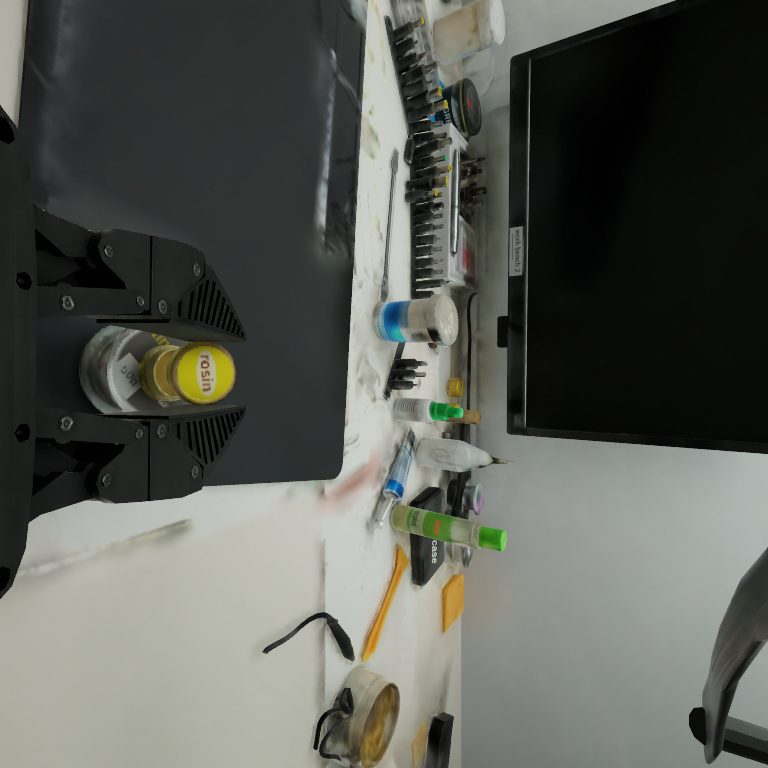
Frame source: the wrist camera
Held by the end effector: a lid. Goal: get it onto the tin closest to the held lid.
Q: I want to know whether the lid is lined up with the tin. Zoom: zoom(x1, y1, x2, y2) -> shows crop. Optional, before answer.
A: zoom(100, 270, 290, 460)
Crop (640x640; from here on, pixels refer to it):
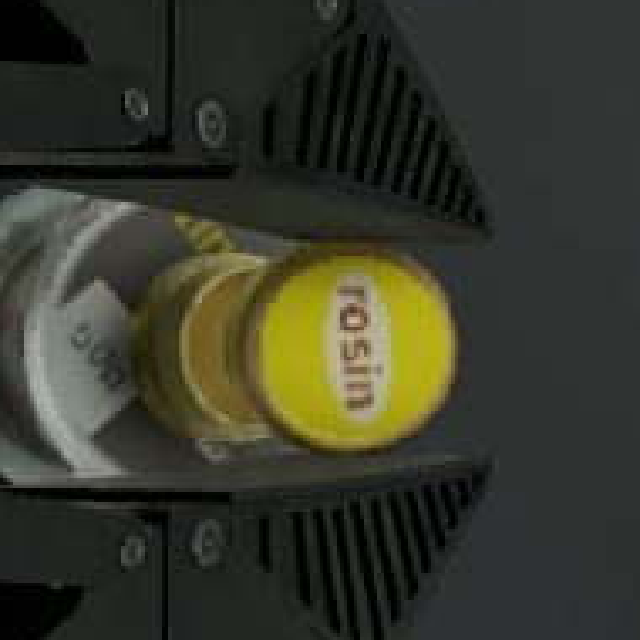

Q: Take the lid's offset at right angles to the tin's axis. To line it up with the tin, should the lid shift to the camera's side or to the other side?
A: the other side

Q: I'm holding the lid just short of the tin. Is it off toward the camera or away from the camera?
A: It's off toward the camera.

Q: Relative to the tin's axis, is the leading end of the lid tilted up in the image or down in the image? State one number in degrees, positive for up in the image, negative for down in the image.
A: -1

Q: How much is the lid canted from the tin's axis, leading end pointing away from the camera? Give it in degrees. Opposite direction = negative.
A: 18

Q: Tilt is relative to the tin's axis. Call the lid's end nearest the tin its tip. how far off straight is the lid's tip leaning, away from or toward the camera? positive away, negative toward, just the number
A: +18°
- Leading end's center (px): (339, 348)
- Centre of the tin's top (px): (263, 348)
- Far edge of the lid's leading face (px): (444, 348)
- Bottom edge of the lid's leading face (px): (339, 453)
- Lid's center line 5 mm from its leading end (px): (350, 347)
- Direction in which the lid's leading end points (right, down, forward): [-0.64, -0.01, 0.77]
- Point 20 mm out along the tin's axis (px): (344, 349)
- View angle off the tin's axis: 33°
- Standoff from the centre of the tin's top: 27.4 mm
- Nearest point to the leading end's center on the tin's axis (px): (376, 349)
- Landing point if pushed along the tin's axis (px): (225, 346)
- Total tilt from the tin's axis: 18°
